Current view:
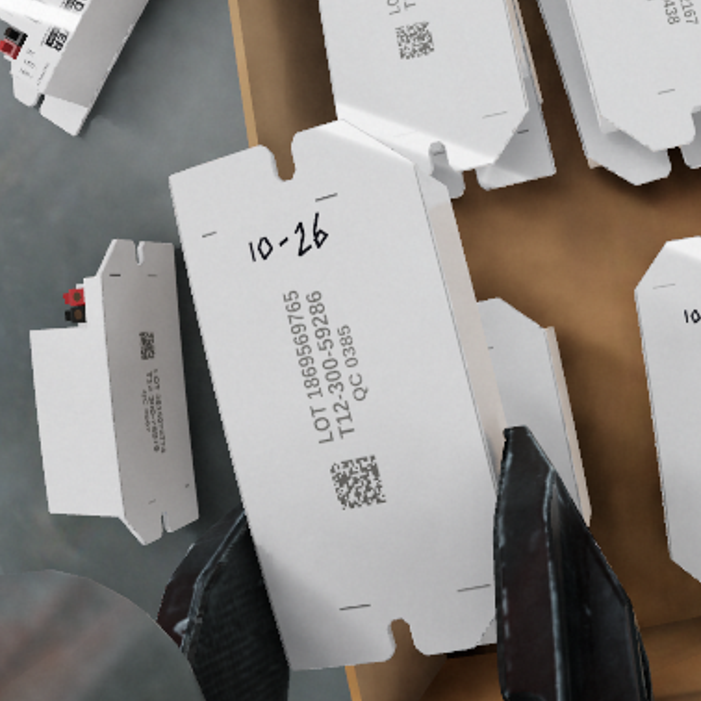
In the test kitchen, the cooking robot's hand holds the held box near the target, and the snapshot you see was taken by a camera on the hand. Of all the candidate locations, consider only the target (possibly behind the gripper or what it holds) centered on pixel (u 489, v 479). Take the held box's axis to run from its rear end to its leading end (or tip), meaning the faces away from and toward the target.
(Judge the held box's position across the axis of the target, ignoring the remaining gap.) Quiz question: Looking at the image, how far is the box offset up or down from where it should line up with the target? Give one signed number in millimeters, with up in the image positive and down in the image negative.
+28 mm

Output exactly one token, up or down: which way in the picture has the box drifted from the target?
up

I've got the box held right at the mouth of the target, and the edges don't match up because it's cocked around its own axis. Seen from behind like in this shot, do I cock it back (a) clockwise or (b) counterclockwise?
a

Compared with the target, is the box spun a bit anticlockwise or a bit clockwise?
anticlockwise

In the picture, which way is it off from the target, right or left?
left

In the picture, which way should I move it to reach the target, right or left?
right
